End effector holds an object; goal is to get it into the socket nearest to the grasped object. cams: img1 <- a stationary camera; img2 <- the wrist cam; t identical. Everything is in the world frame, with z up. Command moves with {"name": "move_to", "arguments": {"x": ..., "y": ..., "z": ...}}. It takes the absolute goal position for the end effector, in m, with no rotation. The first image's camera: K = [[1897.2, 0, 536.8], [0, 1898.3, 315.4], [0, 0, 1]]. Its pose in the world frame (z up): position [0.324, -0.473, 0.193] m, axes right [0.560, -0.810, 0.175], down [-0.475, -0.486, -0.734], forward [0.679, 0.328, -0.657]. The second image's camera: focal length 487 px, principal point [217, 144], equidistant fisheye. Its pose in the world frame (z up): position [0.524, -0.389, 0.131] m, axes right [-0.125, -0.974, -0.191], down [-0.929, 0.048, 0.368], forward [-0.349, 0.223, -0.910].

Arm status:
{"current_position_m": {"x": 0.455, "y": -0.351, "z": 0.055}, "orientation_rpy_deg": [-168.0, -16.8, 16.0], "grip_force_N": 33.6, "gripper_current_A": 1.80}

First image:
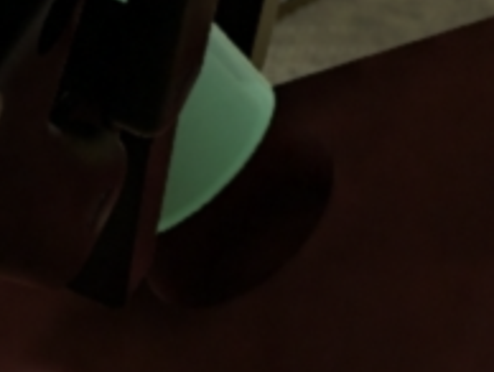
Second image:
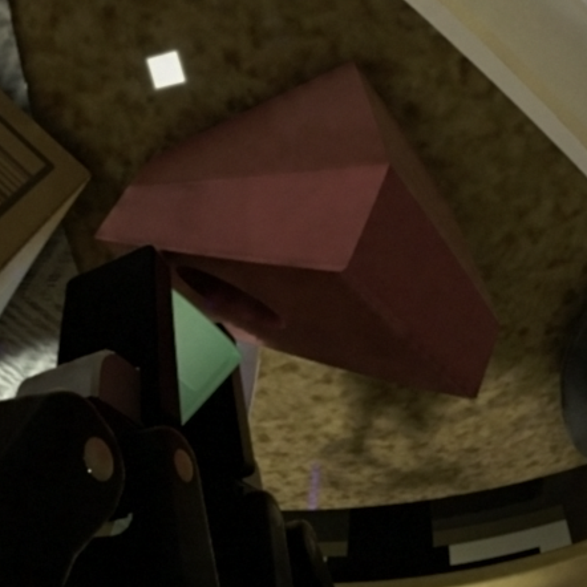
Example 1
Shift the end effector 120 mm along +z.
{"name": "move_to", "arguments": {"x": 0.455, "y": -0.351, "z": 0.175}}
